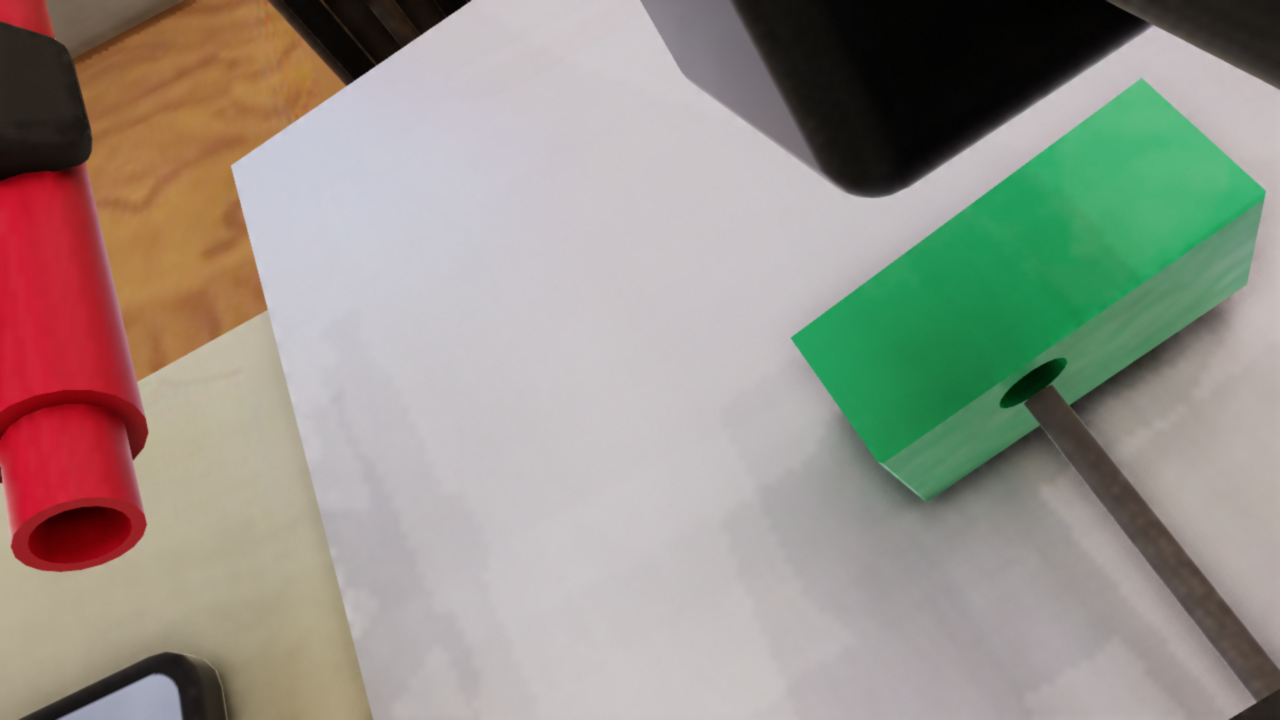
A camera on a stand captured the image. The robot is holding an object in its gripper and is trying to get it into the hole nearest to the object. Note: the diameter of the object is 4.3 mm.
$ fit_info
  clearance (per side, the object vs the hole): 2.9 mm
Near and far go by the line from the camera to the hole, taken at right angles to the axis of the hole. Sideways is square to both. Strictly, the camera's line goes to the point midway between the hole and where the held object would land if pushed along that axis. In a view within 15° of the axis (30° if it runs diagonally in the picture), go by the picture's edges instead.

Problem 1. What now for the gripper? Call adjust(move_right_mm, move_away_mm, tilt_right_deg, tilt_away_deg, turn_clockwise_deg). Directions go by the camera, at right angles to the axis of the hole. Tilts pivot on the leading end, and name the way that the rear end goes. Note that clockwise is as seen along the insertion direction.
adjust(0.4, -0.6, 1, -8, 0)
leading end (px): [1038, 394]
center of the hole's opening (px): [1033, 383]
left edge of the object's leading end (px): [1023, 404]
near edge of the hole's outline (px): [1026, 374]
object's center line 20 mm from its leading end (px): [1140, 524]
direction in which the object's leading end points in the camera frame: [-0.50, -0.79, 0.35]
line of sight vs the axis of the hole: 74°
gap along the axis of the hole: 1.4 mm
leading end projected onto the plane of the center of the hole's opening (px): [1031, 386]
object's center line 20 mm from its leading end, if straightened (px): [1143, 521]
